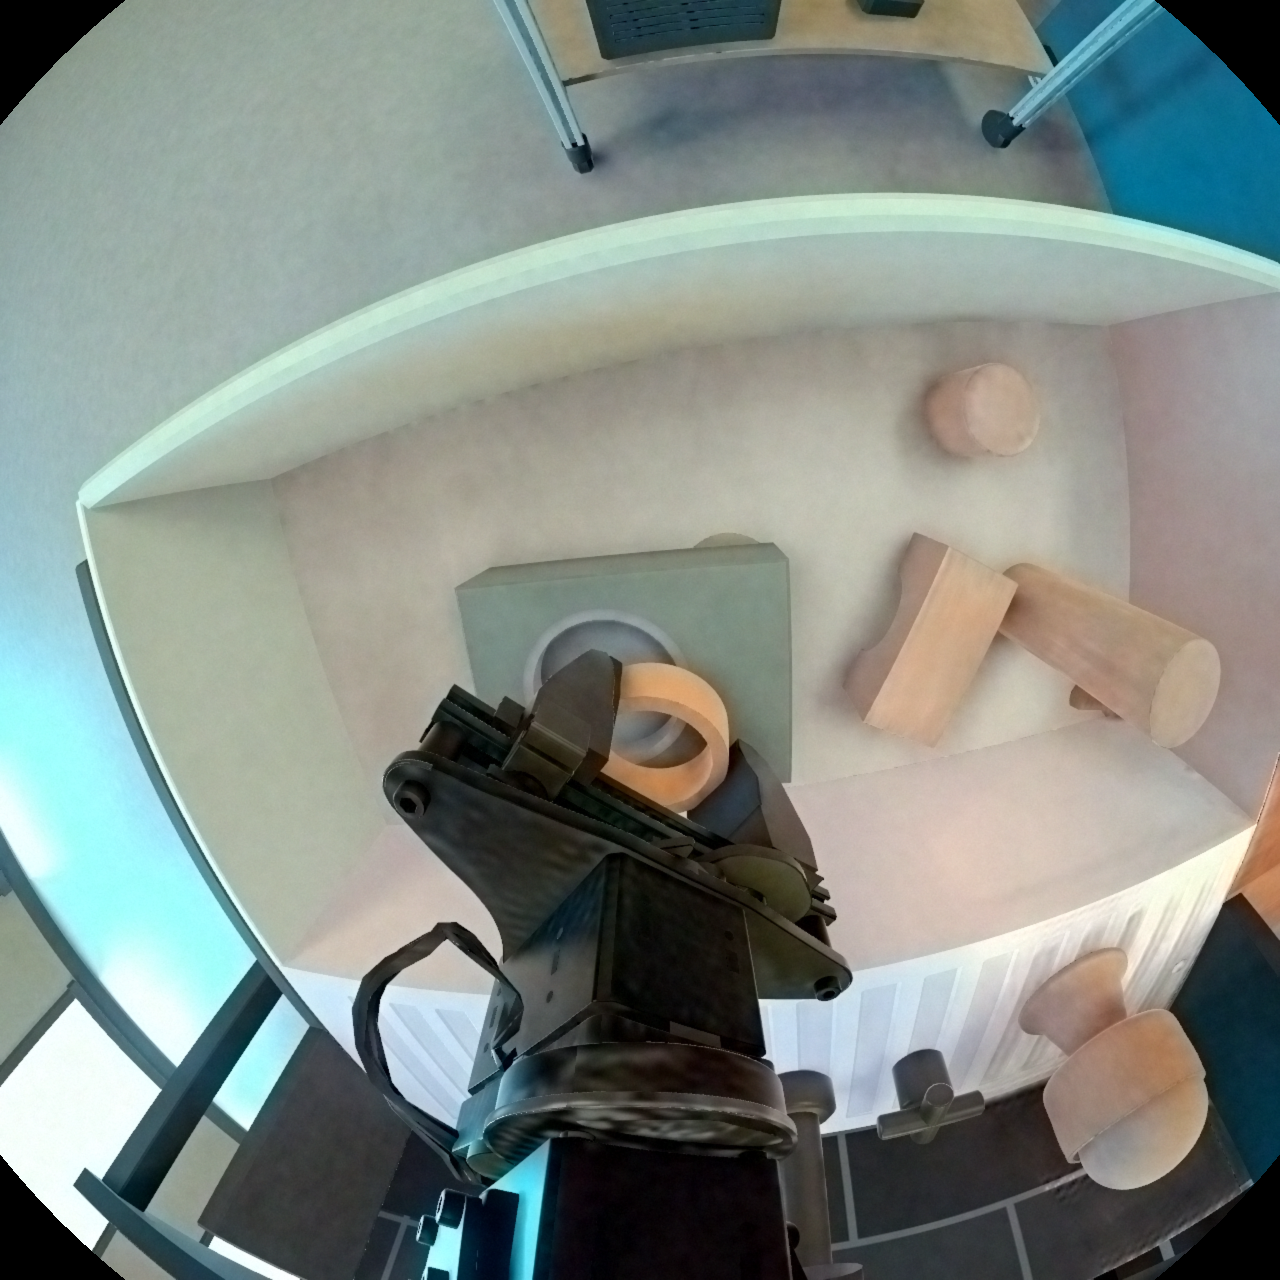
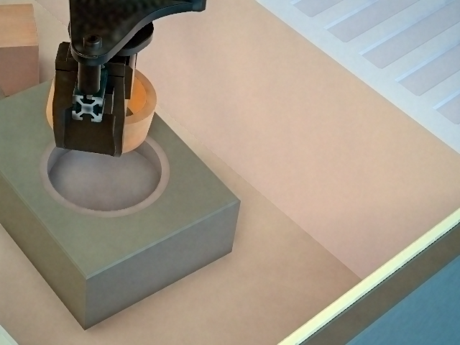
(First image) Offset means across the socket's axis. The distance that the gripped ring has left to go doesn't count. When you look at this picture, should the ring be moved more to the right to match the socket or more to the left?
left

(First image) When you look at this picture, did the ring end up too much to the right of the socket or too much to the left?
right

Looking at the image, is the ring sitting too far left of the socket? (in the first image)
No

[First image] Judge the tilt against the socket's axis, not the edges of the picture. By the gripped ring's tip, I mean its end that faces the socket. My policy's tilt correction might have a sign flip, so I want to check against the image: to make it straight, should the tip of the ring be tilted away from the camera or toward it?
The tip should be tilted away from the camera.

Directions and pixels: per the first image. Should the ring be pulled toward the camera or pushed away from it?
pulled
